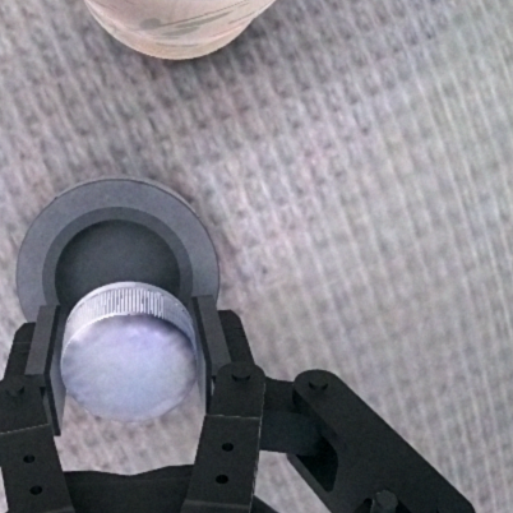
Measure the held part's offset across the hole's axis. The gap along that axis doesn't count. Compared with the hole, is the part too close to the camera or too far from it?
Too far
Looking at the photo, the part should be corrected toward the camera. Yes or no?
Yes
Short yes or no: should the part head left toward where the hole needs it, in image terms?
Yes
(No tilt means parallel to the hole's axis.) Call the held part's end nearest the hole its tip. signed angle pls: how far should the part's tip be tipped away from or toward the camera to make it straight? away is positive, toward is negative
+13°
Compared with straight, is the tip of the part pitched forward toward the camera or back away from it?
The tip is pitched forward toward the camera.
